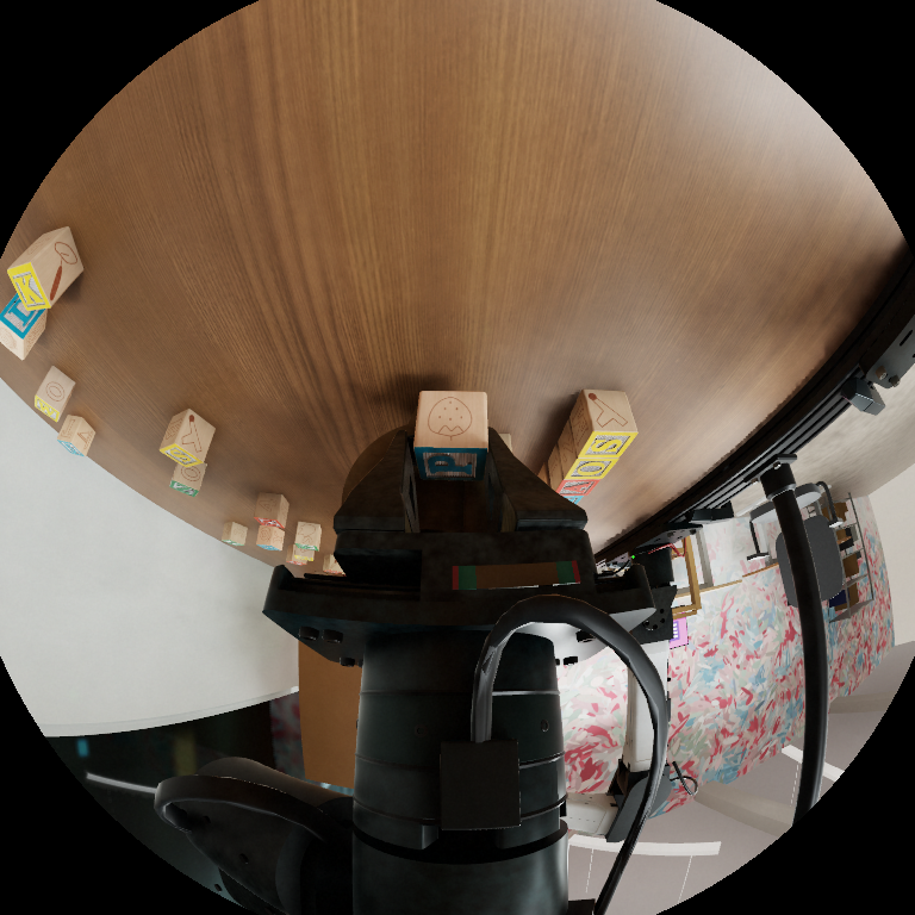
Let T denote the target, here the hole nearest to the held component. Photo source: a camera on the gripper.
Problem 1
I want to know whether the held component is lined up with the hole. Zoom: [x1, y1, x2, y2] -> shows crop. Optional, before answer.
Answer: [330, 360, 540, 570]
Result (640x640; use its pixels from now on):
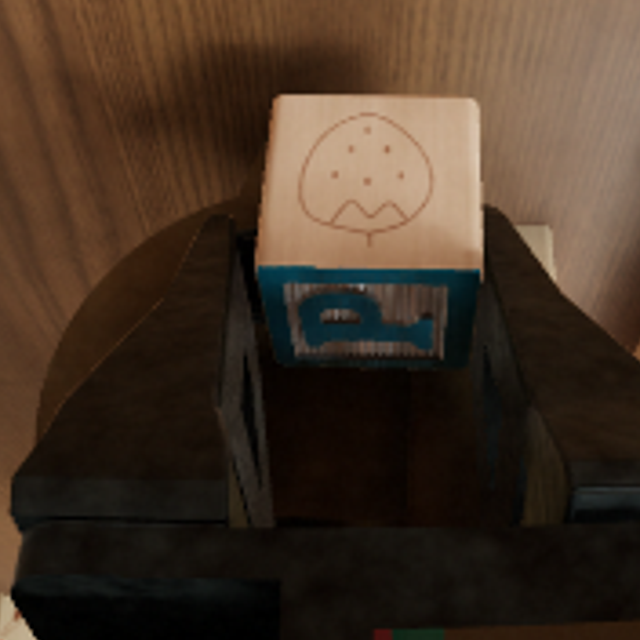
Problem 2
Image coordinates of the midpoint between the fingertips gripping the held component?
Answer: (373, 231)
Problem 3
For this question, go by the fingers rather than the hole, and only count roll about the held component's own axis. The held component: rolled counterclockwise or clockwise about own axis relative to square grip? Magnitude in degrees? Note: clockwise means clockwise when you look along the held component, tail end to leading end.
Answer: 2° clockwise
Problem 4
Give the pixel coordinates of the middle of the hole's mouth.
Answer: (303, 415)
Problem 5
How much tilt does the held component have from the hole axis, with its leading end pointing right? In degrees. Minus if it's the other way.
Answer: 0
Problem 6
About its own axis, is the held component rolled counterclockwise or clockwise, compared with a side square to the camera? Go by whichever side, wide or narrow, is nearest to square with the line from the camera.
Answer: clockwise
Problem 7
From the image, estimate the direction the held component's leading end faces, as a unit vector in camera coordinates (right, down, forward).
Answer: [0.01, 0.50, 0.87]
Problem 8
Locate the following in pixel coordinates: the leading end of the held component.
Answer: (375, 285)
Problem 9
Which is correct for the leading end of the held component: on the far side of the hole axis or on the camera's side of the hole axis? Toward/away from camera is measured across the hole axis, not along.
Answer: far side
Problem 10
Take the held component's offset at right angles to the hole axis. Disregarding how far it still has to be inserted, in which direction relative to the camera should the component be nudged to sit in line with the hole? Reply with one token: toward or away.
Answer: toward
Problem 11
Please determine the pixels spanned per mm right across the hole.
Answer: 6.3
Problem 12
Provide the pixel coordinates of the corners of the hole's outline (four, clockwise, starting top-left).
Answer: (208, 320), (411, 322), (408, 519), (189, 513)
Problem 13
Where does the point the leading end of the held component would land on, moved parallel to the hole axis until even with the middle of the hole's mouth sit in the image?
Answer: (376, 307)
